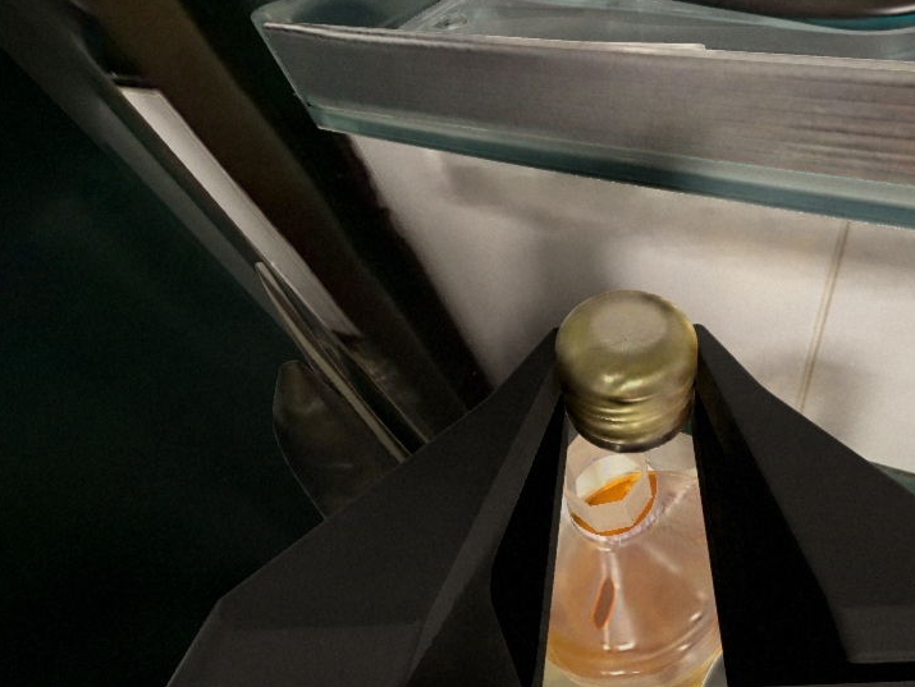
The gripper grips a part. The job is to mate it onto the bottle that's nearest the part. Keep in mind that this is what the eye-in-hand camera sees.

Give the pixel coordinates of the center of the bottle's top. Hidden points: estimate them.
(603, 464)
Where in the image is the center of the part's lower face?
(629, 390)
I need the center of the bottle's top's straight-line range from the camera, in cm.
14.2 cm
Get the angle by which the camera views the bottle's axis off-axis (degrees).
26°
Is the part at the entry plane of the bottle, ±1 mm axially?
No
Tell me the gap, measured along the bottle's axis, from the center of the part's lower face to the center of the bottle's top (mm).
29.9 mm
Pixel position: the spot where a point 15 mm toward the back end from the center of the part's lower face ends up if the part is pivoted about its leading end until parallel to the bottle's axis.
(620, 350)
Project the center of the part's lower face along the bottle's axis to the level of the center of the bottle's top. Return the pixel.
(642, 451)
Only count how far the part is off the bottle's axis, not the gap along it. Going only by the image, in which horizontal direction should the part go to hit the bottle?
Leftward
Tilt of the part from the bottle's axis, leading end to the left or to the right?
Left
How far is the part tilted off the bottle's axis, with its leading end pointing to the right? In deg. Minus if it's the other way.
-6
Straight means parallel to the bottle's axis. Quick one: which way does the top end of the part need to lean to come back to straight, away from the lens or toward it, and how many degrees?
Away from the lens, 2°
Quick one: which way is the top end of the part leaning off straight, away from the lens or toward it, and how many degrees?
Toward the lens, 2°
